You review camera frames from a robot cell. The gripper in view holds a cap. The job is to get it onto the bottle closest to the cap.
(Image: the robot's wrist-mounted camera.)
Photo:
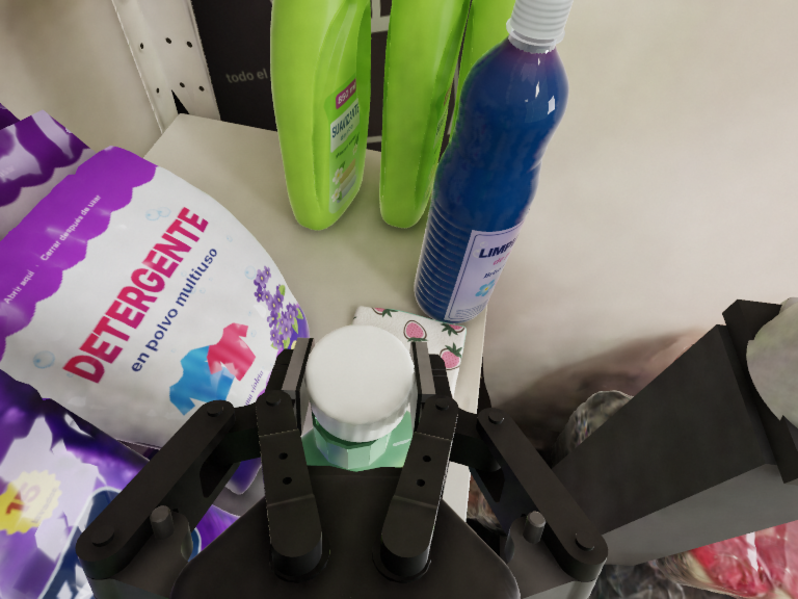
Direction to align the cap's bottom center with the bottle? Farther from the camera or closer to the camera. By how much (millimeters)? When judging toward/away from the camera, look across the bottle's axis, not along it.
3.7 mm closer
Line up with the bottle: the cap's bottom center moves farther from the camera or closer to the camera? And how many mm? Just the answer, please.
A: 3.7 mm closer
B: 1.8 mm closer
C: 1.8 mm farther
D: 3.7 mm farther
A
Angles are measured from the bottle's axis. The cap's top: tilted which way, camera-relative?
Toward the camera.
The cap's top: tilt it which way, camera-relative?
Away from the camera.
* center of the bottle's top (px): (352, 407)
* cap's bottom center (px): (359, 394)
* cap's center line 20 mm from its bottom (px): (360, 381)
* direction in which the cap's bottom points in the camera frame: [-0.08, 0.44, 0.89]
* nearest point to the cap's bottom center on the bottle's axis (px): (352, 402)
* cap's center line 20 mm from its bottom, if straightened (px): (360, 374)
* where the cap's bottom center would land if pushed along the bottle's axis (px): (359, 399)
